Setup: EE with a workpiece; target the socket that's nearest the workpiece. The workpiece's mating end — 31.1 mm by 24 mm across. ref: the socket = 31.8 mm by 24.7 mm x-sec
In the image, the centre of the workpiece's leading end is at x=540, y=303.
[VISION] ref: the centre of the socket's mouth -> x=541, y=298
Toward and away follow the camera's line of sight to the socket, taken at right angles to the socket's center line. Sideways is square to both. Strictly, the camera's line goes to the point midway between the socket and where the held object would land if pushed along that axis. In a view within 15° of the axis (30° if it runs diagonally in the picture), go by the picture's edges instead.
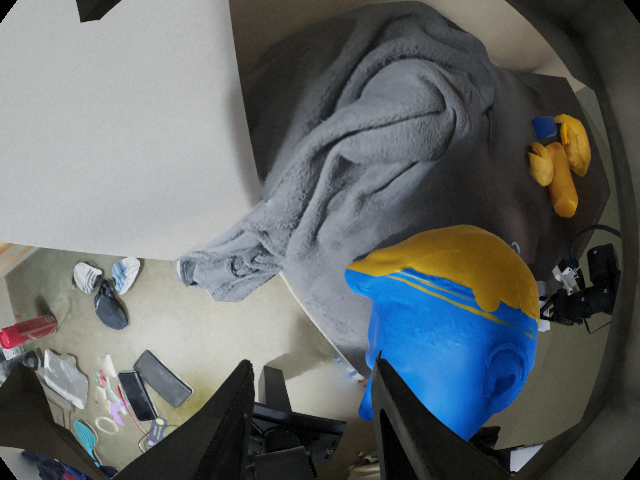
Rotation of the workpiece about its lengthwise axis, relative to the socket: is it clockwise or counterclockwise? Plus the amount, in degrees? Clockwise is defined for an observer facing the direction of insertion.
Hard to tell from this view: probably between 13° clockwise and 27° counterclockwise. A closer look or another angle would help.
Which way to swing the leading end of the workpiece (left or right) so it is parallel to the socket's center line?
left
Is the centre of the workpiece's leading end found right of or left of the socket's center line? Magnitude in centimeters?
Unclear from this view: probably between 0.60 cm left and 0.50 cm right. I'd look again from closer, or from another side.
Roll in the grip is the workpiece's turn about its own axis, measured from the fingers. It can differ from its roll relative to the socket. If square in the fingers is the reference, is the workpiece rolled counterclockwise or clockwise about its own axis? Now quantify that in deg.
Hard to tell from this view: probably between 8° clockwise and 32° counterclockwise. A closer look or another angle would help.
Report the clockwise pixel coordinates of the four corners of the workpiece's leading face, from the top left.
x=533, y=303, x=540, y=300, x=547, y=302, x=541, y=306
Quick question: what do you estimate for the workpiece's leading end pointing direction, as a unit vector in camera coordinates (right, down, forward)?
[0.28, -0.82, 0.50]
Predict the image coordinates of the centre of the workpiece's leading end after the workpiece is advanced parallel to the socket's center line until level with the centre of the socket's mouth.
x=539, y=298
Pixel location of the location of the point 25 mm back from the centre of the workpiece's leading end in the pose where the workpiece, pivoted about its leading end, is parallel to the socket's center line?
x=542, y=312
